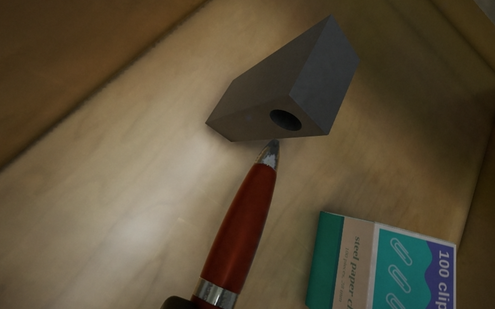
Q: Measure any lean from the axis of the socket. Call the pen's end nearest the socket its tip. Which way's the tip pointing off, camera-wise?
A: Away from the camera.
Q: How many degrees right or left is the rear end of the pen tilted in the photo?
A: 4° right.
